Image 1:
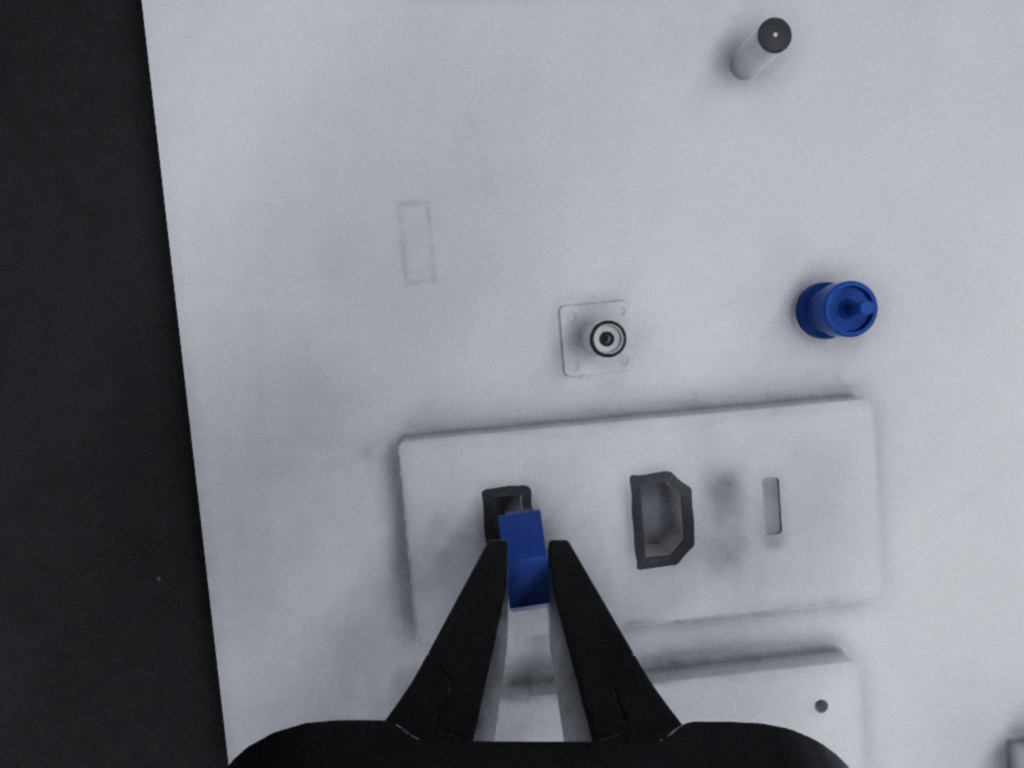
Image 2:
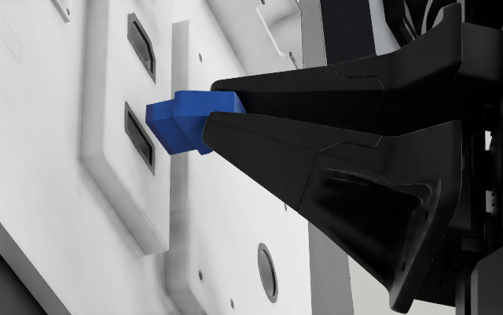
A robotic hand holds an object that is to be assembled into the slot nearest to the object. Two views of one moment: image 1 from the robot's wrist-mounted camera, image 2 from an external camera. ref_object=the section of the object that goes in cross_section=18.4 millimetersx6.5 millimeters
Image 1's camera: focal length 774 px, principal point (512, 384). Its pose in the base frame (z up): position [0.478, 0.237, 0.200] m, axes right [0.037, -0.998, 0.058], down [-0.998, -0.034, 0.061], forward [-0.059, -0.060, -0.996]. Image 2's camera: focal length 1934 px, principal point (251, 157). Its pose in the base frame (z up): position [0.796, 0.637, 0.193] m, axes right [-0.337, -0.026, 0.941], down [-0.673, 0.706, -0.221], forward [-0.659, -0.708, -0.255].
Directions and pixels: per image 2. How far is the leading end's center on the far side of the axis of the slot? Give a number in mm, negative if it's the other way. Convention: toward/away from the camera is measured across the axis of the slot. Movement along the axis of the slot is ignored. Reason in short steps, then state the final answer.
Image 2: leading end at (157, 130), slot at (139, 138)
Image 1: leading end at (525, 548), slot at (510, 535)
Let g be the gap along the axis, d the offset away from image 2's camera, and s the offset downward in image 2
s ≈ -1.1 mm
In image 2 it looks 5.8 mm out along the axis: 0.95 g + 0.31 d = 5.8
In image 1 it looks 3.5 mm out along the axis: 0.26 g + 0.8 d + 0.55 s = 3.5
Solving: g = 5.0 mm, d = 3.5 mm
Answer: 3.5
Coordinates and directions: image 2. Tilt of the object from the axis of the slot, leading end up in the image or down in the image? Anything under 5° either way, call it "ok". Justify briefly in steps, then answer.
Leading end at (157, 130)
10 mm back along its center line: (188, 123)
If it were straight, that would be at (189, 122)
The difference has a component of 0.8 px down in the image
At about 3.36 px/mm, that's 0.8 / 3.36 = 0.2 mm
Its rear end leans asin(0.2 / 10) = 1° that way, so its leading end points up in the image
Answer: ok
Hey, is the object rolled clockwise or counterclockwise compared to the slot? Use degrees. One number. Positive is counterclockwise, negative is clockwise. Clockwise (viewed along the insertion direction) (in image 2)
4
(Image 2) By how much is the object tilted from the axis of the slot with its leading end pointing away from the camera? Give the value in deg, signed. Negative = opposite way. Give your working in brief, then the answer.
If it were straight, the object would be seen about 73° from end-on
It's seen about 70° from end-on
Its rear end leans 73 - 70 = 3° toward the camera, so its leading end points away from the camera
Answer: 3
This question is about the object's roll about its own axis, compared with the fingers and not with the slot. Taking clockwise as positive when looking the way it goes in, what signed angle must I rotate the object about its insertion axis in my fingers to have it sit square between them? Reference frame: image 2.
9°
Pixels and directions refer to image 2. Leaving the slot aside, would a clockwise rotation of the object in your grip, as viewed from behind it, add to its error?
No
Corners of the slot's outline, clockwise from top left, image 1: (491, 497), (522, 494), (528, 573), (497, 576)
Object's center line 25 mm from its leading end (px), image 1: (527, 579)
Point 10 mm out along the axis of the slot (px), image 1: (512, 547)
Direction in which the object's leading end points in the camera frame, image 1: [0.00, -0.04, 1.00]
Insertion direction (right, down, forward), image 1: [-0.06, -0.06, 1.00]
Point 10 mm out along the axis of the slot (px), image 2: (171, 130)
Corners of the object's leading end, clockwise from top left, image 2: (145, 104), (170, 138), (169, 155), (145, 122)
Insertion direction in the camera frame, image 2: [-0.94, 0.22, 0.26]
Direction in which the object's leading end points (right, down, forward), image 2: [-0.93, 0.19, 0.30]
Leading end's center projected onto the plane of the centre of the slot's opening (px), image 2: (142, 134)
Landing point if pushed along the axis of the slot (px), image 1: (523, 542)
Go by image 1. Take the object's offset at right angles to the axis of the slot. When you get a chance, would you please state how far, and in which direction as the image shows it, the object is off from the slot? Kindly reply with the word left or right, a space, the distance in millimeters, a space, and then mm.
right 2.8 mm
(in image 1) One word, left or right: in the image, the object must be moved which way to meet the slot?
left
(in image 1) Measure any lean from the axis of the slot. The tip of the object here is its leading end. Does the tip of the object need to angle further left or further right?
Further left
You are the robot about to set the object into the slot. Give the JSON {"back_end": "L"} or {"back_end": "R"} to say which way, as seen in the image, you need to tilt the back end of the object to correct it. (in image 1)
{"back_end": "R"}
